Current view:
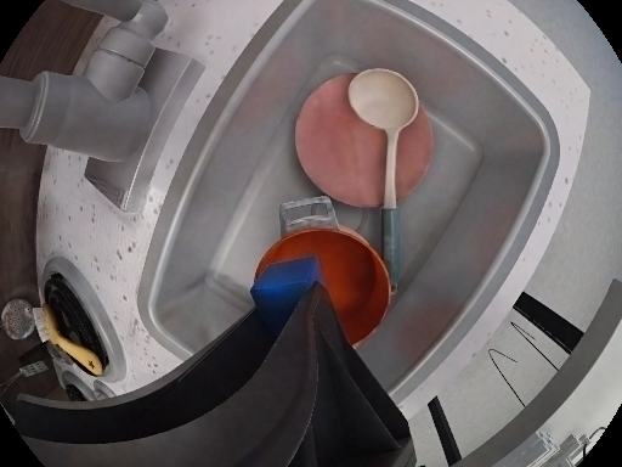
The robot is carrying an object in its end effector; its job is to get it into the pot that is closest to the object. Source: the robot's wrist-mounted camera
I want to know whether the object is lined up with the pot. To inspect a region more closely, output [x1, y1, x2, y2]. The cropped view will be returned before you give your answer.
[120, 70, 460, 410]
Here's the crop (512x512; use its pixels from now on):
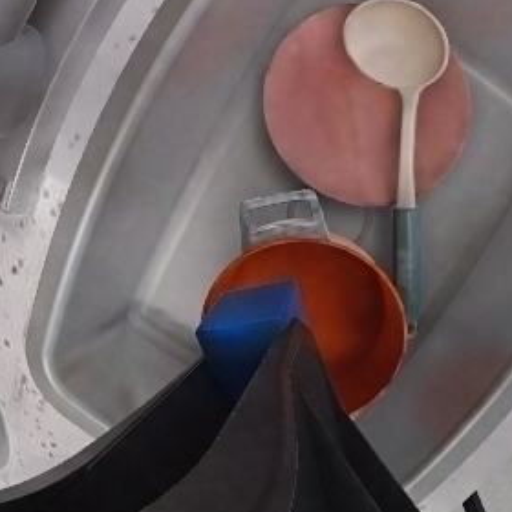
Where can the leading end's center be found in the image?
(268, 319)
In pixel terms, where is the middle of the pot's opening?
(302, 343)
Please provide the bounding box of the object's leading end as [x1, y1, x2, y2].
[221, 276, 315, 355]
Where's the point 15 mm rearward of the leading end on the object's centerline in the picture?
(259, 341)
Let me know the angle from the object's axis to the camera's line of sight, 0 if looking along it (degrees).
32
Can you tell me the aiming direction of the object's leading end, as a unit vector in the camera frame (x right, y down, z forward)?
[0.15, -0.31, 0.94]
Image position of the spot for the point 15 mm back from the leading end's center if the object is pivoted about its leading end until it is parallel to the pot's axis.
(262, 336)
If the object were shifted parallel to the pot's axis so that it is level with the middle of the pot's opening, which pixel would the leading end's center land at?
(271, 310)
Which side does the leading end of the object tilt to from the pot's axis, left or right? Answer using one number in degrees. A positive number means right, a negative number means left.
2
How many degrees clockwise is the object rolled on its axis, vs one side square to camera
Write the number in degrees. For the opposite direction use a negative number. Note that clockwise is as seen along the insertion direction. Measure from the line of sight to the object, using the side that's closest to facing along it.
-36
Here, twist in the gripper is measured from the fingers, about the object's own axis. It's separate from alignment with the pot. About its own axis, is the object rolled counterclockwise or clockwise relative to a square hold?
clockwise
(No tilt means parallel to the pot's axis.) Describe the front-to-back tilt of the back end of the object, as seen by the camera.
Leaning away from the camera
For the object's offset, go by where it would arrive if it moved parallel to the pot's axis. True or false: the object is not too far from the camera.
True
